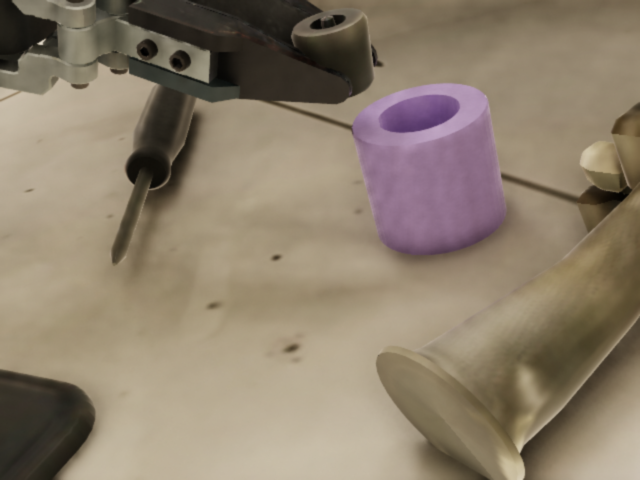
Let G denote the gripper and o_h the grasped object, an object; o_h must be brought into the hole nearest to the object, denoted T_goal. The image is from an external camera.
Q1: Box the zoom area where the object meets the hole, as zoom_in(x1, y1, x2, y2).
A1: zoom_in(170, 0, 480, 310)
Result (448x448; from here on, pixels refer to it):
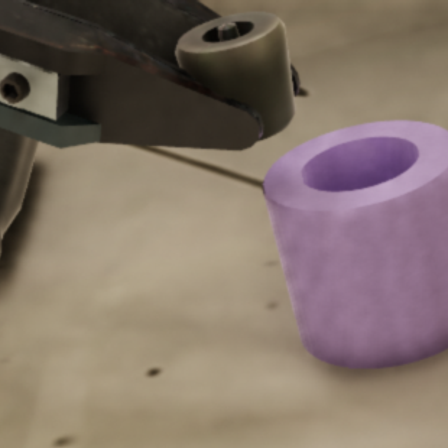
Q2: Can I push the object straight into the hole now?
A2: No. Shift the object 18.4 mm to the right and 1.8 mm away from the viewer. Then guide it straight in.
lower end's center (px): [251, 126]
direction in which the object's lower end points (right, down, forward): [0.24, 0.83, 0.50]
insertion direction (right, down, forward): [0.24, 0.83, 0.50]
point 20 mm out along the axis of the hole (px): [338, 66]
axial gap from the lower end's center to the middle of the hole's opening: 13.4 mm
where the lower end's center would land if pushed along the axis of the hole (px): [267, 189]
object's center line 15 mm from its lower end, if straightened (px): [232, 51]
